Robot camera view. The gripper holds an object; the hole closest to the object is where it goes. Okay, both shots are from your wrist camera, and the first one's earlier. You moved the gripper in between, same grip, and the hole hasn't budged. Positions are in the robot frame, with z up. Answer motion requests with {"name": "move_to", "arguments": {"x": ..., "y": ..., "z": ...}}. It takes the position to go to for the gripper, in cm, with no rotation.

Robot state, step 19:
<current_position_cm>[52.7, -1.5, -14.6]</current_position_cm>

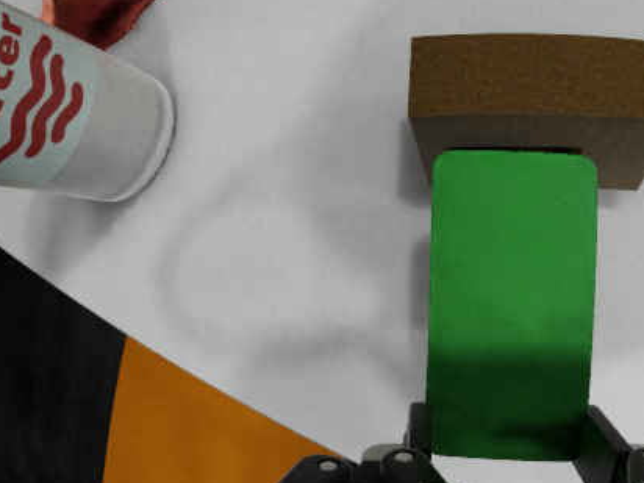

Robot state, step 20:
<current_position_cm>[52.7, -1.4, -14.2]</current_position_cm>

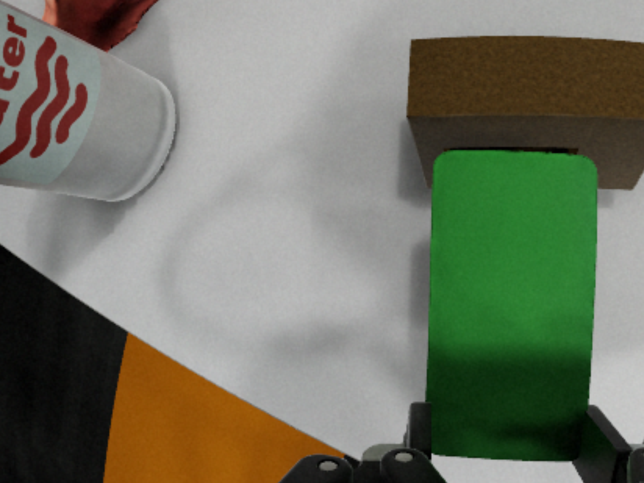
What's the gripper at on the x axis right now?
52.7 cm
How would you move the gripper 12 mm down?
{"name": "move_to", "arguments": {"x": 52.7, "y": -1.4, "z": -15.4}}
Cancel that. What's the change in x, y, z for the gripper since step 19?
[0.0, 0.1, 0.4]
